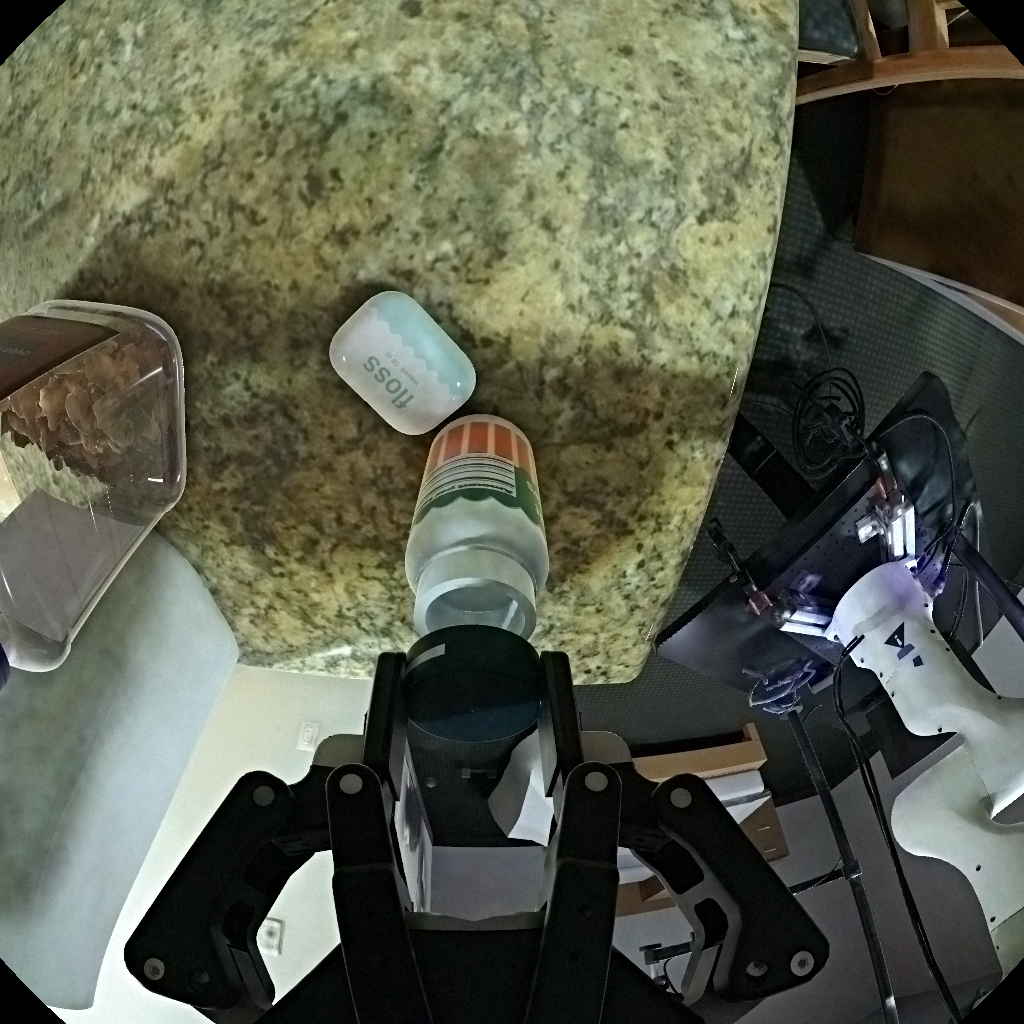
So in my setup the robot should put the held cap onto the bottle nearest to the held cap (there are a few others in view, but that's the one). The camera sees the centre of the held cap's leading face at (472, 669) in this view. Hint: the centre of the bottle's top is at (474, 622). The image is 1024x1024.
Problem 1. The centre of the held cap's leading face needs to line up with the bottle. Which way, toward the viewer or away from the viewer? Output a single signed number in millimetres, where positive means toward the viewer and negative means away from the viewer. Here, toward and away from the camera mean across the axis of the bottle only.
4.6
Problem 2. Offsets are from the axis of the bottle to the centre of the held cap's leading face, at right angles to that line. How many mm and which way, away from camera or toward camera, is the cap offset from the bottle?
4.6 mm away from the camera.
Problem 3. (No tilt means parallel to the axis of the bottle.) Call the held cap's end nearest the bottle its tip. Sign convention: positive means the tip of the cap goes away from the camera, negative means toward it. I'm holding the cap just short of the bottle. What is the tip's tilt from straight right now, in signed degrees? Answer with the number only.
2.3
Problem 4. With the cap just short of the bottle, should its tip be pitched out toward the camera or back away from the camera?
Out toward the camera
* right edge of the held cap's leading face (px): (540, 669)
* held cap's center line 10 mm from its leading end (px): (472, 697)
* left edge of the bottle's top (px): (412, 620)
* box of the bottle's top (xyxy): [413, 578, 536, 659]
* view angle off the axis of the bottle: 48.6°
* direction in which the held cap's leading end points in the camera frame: [-0.06, -0.54, 0.84]
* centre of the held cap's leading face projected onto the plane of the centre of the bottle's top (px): (473, 632)
